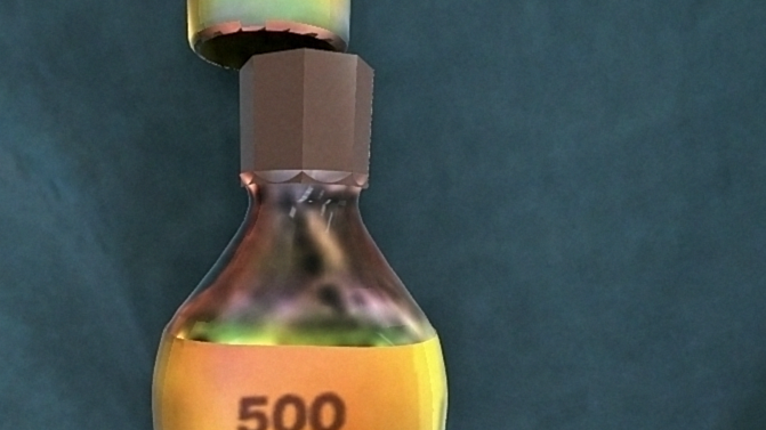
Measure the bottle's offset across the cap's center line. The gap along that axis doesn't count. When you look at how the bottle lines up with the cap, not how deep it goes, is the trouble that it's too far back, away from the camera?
No
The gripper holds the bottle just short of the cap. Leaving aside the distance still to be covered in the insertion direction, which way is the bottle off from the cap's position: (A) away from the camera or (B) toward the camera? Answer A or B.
B
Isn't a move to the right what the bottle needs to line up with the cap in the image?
No
